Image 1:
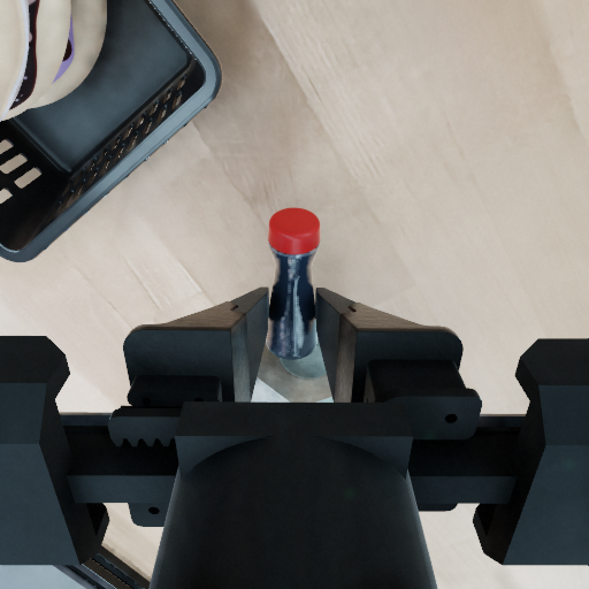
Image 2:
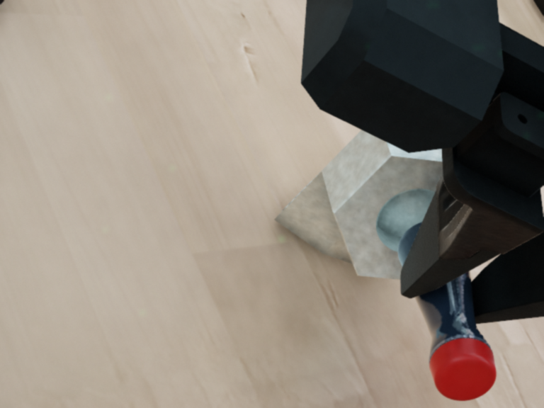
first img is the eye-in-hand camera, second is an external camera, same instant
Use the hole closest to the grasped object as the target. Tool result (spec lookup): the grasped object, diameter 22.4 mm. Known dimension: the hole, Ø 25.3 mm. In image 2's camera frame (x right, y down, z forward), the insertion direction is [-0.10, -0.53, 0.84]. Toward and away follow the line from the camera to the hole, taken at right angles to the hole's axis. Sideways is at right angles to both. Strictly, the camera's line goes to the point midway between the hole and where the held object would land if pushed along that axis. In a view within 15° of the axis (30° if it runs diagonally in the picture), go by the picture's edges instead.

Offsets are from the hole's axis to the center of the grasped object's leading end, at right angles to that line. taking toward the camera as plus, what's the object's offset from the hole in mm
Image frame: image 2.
-7.4 mm
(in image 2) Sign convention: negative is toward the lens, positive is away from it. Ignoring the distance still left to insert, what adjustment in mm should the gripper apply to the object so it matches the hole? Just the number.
-7.4
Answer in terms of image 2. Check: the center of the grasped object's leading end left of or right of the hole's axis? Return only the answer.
right
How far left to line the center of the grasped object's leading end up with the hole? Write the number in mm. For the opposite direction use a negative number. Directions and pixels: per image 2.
2.4
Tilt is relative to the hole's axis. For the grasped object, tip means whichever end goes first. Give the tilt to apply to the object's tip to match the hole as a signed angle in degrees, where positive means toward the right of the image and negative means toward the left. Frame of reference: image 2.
-4°
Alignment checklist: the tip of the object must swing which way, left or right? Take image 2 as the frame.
left
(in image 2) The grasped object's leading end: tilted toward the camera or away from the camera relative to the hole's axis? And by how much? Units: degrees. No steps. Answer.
toward, 2°
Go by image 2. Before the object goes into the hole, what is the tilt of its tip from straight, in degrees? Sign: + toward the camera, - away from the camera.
+2°
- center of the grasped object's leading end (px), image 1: (291, 340)
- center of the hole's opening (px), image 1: (308, 353)
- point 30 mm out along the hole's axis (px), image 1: (310, 309)
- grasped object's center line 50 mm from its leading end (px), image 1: (293, 249)
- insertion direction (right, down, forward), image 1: [-0.01, 0.67, 0.74]
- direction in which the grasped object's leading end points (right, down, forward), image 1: [-0.02, 0.72, 0.69]
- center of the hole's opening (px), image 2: (414, 221)
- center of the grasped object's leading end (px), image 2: (431, 246)
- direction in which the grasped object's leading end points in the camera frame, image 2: [-0.05, -0.58, 0.81]
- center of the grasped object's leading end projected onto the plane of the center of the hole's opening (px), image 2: (427, 236)
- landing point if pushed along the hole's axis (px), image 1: (291, 348)
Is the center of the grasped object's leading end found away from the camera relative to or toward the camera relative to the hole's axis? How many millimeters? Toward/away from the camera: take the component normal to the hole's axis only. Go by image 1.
away, 2.5 mm
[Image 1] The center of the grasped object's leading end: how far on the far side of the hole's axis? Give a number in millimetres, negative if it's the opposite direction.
2.5
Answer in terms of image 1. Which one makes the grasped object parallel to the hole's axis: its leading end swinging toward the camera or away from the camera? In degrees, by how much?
away, 4°
